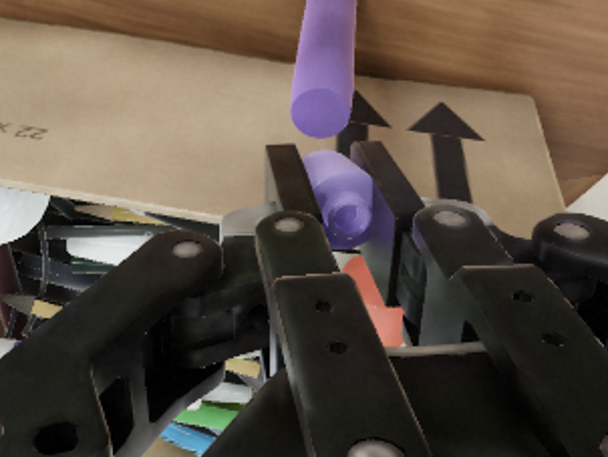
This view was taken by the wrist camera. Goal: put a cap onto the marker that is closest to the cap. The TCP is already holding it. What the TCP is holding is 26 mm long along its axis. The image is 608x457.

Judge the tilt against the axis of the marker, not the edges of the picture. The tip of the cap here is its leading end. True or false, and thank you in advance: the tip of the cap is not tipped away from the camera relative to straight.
False
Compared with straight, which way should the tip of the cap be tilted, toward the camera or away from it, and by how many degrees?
Toward the camera, 19°
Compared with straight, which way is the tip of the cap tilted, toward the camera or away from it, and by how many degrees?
Away from the camera, 19°
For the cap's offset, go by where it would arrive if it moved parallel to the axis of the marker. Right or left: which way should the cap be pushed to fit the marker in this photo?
It should be pushed to the left.
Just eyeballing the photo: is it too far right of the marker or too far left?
It's too far right.
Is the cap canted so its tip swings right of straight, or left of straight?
Left
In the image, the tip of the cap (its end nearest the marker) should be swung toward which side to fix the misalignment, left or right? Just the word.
right
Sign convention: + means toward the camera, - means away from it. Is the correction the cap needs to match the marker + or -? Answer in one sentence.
The correction is +.
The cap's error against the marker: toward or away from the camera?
Away
